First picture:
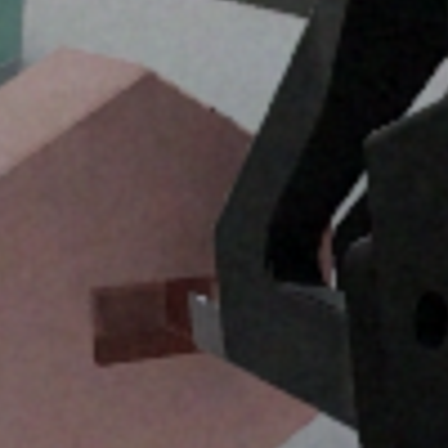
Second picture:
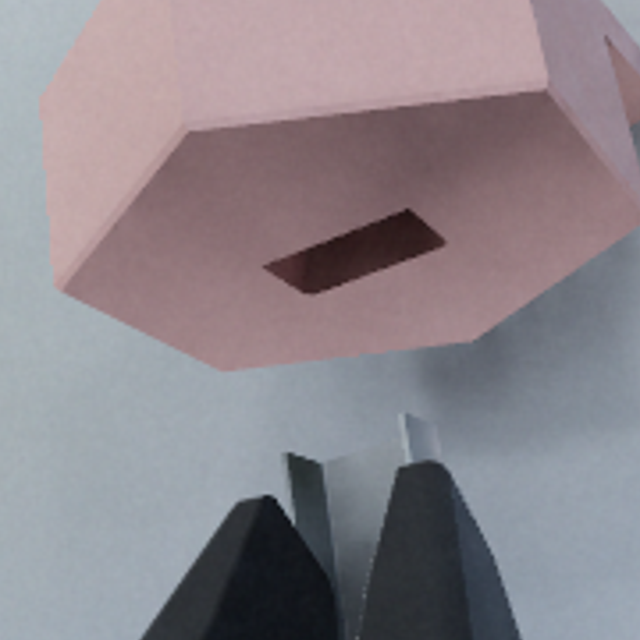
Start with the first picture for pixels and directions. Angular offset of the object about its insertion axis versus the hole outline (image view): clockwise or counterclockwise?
counterclockwise
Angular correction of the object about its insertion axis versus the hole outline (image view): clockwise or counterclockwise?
clockwise
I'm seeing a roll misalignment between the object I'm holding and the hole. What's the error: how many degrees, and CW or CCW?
6° CCW
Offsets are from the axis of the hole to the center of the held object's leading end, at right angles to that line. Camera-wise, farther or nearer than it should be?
Nearer
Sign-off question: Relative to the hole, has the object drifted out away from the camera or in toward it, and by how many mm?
In toward the camera, 2.7 mm
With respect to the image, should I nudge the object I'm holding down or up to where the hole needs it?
down
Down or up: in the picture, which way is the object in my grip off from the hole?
up
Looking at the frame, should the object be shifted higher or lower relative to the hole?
Lower
